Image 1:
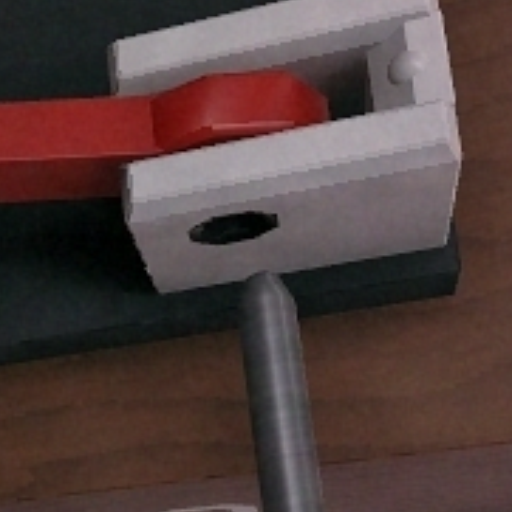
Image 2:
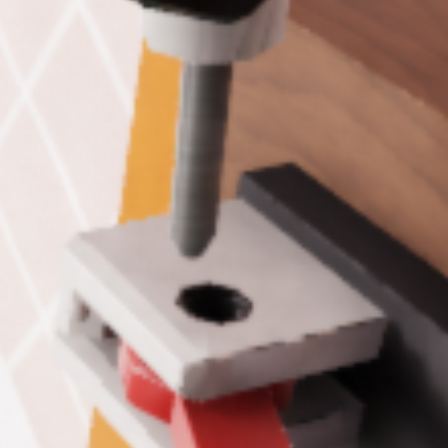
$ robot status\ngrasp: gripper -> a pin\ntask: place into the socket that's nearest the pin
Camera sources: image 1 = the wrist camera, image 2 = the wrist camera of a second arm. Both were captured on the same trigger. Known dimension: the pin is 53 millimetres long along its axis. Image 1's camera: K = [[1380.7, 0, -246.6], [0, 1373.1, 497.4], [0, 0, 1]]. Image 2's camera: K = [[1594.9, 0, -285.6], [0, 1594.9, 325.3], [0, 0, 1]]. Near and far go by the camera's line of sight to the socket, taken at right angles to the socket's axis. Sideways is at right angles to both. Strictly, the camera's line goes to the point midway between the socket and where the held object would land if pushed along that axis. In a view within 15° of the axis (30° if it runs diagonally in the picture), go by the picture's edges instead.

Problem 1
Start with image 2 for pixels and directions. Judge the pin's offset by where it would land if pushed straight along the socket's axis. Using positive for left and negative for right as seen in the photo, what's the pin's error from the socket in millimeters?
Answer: +3.4 mm

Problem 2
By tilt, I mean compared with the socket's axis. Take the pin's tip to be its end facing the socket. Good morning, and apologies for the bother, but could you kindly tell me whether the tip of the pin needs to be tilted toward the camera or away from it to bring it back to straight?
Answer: Toward

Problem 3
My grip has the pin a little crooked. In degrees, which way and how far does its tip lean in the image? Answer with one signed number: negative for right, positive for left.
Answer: -4°
